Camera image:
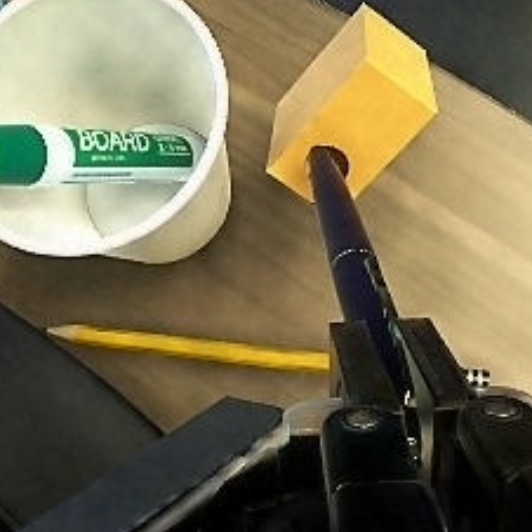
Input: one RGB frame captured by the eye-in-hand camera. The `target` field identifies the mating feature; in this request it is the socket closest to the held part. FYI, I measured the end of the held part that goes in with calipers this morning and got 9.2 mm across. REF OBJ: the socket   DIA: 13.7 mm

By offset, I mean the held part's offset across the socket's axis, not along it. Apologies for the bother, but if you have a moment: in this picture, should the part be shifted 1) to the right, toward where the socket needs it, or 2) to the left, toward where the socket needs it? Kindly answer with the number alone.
1
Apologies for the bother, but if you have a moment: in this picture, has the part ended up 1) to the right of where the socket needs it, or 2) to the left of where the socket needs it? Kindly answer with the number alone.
2
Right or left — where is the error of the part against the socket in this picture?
Left
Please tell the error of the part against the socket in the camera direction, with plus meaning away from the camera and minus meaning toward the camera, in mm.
-8.1 mm
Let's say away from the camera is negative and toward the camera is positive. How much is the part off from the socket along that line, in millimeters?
+8.1 mm
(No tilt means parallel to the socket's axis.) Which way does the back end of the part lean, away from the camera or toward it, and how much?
Toward the camera, 7 degrees.
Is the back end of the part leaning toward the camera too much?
Yes
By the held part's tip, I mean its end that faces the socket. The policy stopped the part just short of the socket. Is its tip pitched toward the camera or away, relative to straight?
Its tip is pitched away from the camera.
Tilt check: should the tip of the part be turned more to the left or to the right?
right
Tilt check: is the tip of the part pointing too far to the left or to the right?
left
